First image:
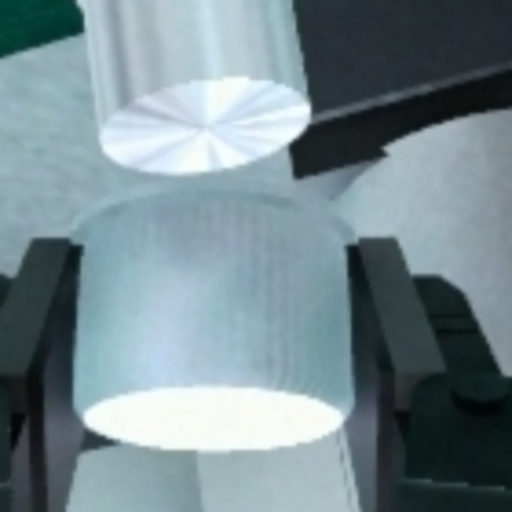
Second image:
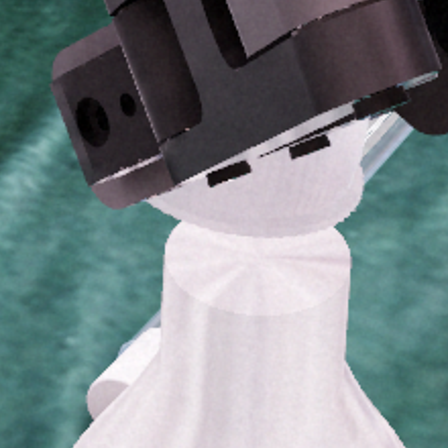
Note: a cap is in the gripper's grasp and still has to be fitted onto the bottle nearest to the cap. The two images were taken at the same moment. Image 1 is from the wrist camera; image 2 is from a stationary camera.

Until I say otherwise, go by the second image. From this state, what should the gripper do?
Swing the cap's rear end 7° to the left and 5° toward the viewer, pivoting on its leading end. Move the cap 3.2 mm to the right and 4.2 mm toward the viewer. Then push it straight on.
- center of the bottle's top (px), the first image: (206, 130)
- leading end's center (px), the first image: (214, 235)
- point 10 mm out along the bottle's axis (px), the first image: (217, 206)
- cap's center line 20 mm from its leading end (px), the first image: (213, 403)
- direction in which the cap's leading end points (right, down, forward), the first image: [0.00, -0.85, 0.53]
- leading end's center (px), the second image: (238, 168)
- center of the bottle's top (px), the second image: (258, 254)
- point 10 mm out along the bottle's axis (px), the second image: (260, 196)
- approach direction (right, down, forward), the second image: [-0.05, 0.78, 0.63]
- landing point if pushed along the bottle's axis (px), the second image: (235, 235)
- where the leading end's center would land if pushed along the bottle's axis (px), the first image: (201, 148)
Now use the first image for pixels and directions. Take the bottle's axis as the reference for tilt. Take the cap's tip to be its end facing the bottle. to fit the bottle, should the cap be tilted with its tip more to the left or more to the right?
left
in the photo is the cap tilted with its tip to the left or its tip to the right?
right
